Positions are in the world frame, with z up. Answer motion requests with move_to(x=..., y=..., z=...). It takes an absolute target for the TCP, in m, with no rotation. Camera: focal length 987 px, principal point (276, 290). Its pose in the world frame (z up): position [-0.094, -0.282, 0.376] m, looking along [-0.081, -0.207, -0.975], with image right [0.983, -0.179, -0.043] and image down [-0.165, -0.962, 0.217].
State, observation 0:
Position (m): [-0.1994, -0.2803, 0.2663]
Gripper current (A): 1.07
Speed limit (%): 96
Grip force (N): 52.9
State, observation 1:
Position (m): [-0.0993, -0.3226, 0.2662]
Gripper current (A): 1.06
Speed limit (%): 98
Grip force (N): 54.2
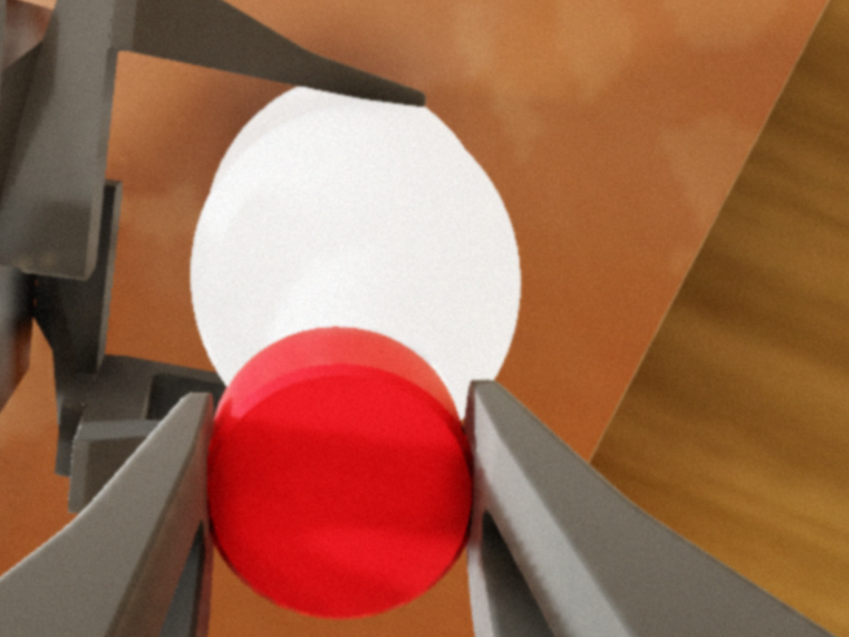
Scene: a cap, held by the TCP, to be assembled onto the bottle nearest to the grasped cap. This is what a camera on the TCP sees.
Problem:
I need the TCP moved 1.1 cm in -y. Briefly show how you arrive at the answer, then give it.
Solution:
Now at [-0.0993, -0.3226, 0.2662]
Move by [0.0000, -0.0110, 0.0000]
x: -0.0993 + 0.0000 = -0.0993
y: -0.3226 - 0.0110 = -0.3336
z: 0.2662 + 0.0000 = 0.2662
So: move_to(x=-0.0993, y=-0.3336, z=0.2662)
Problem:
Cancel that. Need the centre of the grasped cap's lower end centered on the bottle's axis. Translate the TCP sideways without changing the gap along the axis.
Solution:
move_to(x=-0.0940, y=-0.3249, z=0.2662)
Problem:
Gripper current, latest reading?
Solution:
1.06 A
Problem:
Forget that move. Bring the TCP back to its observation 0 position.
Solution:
move_to(x=-0.1994, y=-0.2803, z=0.2663)
